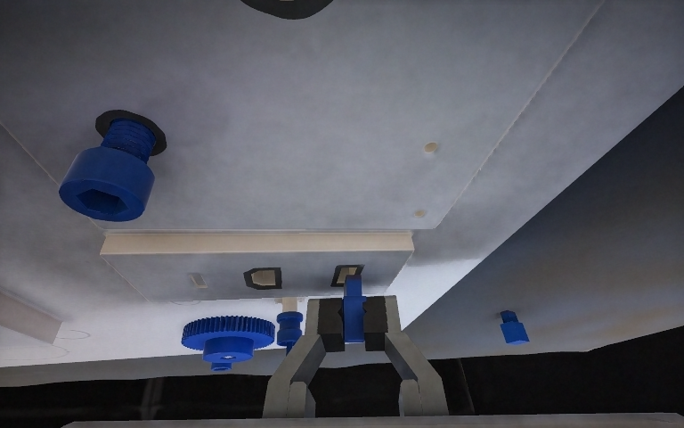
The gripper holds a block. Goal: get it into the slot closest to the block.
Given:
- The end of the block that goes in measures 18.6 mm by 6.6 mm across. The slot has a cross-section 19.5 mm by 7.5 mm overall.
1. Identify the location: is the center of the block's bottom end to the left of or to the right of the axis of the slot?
Right

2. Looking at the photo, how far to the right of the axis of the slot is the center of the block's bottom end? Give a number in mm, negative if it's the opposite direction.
2.2

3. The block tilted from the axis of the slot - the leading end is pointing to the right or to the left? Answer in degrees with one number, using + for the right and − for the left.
4

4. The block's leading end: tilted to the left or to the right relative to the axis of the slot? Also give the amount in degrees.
4° right

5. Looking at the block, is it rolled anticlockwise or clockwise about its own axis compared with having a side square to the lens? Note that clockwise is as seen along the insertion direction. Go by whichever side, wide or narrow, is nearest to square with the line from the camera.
Clockwise

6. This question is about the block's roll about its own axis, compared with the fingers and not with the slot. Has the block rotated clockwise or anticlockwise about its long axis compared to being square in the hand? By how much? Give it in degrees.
9° clockwise

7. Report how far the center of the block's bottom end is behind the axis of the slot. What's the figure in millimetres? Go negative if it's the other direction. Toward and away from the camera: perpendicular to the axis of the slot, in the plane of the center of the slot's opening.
2.3

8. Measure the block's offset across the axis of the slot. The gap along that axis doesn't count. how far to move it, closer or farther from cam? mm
closer, 2.3 mm
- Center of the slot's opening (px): [346, 276]
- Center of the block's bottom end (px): [351, 281]
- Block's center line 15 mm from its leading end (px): [352, 314]
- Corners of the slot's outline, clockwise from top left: [341, 267], [358, 267], [350, 284], [335, 284]
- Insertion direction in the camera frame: [-0.09, -0.82, 0.57]
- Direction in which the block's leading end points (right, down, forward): [-0.02, -0.87, 0.49]
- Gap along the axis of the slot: 1.6 mm
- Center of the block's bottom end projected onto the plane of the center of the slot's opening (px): [351, 277]
